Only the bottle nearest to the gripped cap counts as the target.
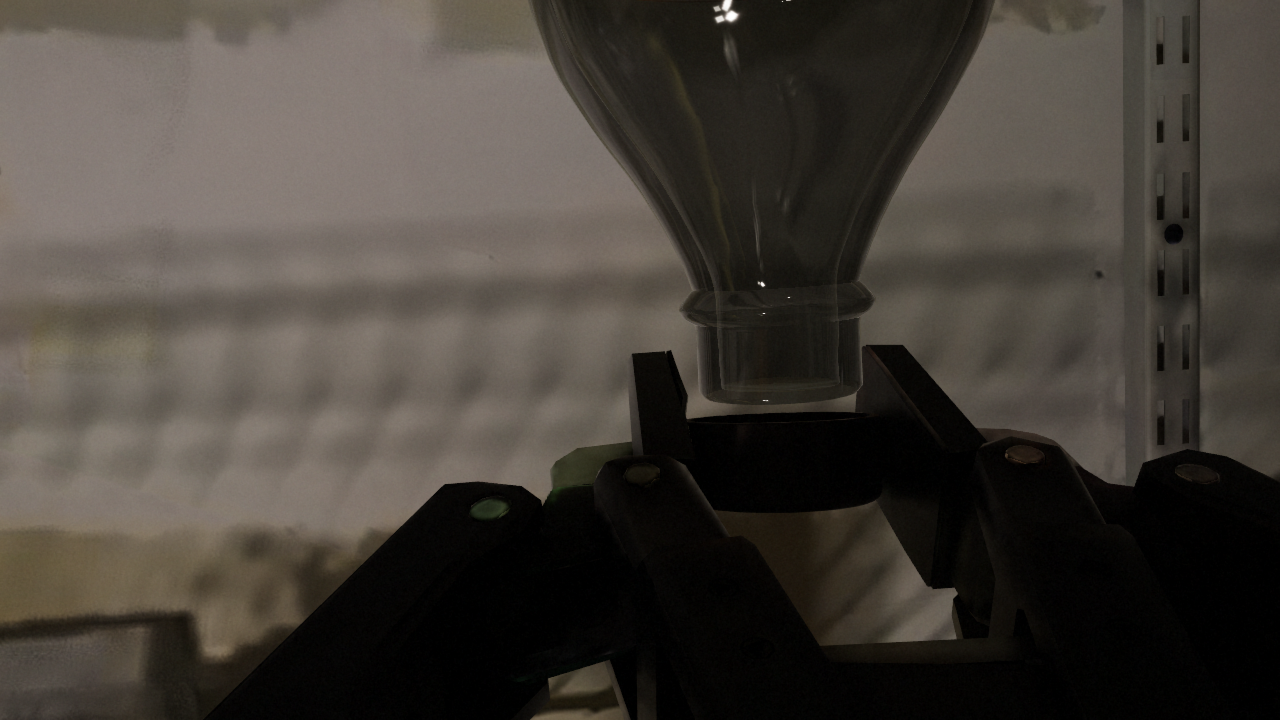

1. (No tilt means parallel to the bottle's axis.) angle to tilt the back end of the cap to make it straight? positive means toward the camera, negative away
-6°

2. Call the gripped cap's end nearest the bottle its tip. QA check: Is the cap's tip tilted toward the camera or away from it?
The tip is tilted 6° away from the camera.

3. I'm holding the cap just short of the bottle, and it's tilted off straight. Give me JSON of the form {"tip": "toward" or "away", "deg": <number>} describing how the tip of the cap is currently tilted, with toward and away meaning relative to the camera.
{"tip": "away", "deg": 6}
